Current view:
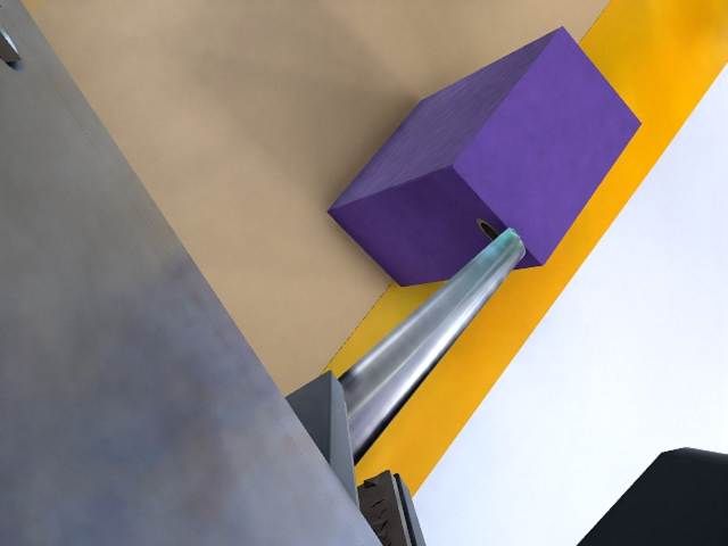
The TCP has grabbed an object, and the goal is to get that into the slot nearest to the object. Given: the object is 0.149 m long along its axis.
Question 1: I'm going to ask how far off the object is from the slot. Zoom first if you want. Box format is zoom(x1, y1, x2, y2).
zoom(410, 180, 600, 370)
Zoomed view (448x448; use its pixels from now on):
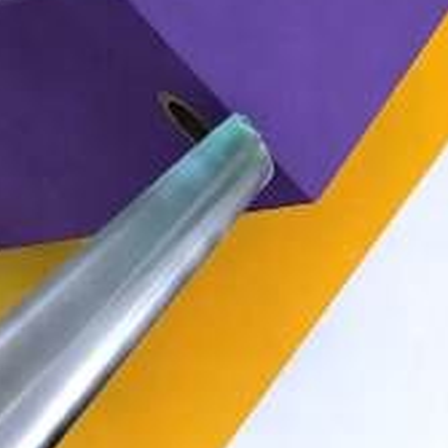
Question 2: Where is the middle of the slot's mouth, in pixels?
(206, 141)
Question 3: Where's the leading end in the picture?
(257, 140)
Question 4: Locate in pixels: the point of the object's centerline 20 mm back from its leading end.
(160, 242)
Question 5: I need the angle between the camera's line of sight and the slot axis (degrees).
61
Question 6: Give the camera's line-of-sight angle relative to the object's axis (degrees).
42
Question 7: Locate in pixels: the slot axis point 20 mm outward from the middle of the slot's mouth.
(105, 279)
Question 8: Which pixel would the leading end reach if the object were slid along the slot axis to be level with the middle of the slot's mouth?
(262, 132)
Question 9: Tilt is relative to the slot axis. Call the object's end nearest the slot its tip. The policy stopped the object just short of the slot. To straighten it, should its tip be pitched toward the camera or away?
Its tip should be pitched toward the camera.
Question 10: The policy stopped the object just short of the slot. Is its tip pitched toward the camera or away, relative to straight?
Its tip is pitched away from the camera.
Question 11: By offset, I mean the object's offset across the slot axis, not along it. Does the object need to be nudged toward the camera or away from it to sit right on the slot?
Away from it
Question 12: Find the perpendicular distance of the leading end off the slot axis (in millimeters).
9.4
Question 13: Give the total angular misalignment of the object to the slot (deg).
19
